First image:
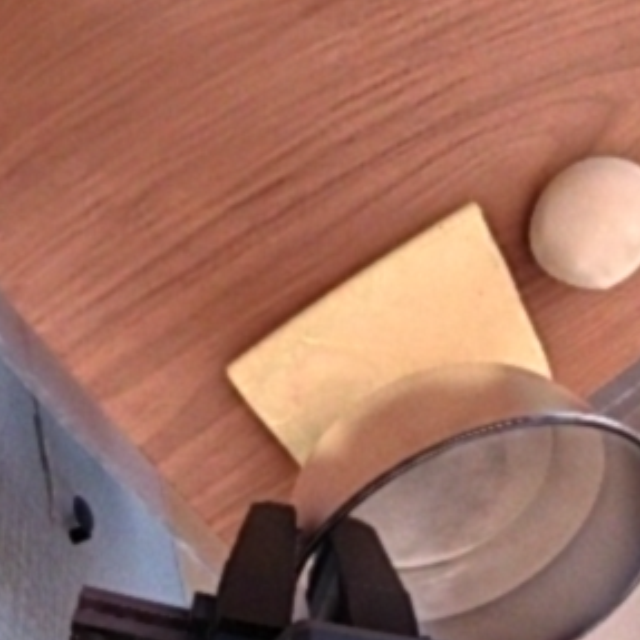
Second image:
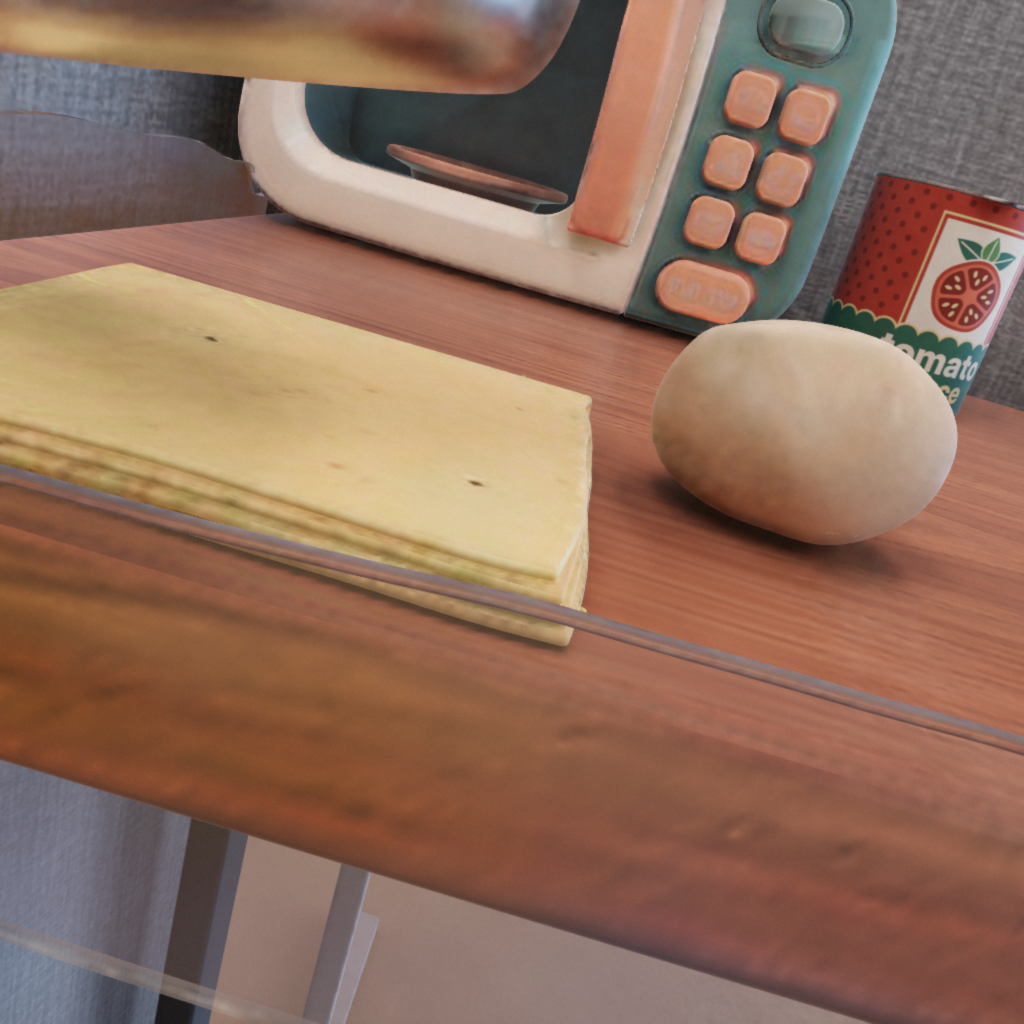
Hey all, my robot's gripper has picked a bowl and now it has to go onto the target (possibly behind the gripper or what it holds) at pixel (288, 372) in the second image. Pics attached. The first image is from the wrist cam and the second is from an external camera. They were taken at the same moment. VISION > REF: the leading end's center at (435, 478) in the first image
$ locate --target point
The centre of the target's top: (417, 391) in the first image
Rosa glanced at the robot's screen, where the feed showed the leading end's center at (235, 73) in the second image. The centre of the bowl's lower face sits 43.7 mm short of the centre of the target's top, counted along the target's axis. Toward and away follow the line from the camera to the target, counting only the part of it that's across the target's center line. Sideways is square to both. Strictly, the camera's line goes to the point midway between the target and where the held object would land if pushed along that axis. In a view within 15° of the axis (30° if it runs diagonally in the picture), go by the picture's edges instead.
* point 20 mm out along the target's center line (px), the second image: (310, 255)
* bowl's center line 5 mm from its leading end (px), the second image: (234, 37)

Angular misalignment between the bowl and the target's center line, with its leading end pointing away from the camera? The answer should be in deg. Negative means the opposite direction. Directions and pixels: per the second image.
1
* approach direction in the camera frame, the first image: [-0.31, -0.51, 0.80]

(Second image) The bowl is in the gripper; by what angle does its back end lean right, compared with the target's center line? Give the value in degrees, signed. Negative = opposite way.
-10

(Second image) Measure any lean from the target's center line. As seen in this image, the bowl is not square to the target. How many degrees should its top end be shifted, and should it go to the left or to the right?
10 degrees, to the right
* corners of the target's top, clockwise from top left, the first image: (223, 376), (480, 202), (565, 407), (362, 551)

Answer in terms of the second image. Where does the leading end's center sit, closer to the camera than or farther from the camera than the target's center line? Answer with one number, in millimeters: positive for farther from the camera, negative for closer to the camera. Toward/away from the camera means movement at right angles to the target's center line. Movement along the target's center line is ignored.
3.5
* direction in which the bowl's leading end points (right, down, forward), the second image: [-0.09, 0.90, 0.42]
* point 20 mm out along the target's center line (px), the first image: (441, 414)
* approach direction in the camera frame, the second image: [-0.26, 0.90, 0.35]
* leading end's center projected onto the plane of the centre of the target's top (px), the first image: (385, 419)
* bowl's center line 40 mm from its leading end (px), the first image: (480, 568)
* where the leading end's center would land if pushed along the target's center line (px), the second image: (194, 347)

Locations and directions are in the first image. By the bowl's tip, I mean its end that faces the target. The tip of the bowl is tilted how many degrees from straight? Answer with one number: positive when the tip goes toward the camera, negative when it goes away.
+3°

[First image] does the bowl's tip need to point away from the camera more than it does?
yes

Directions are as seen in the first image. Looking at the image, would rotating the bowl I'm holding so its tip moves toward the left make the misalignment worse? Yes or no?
No

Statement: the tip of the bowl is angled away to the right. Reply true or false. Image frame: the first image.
true
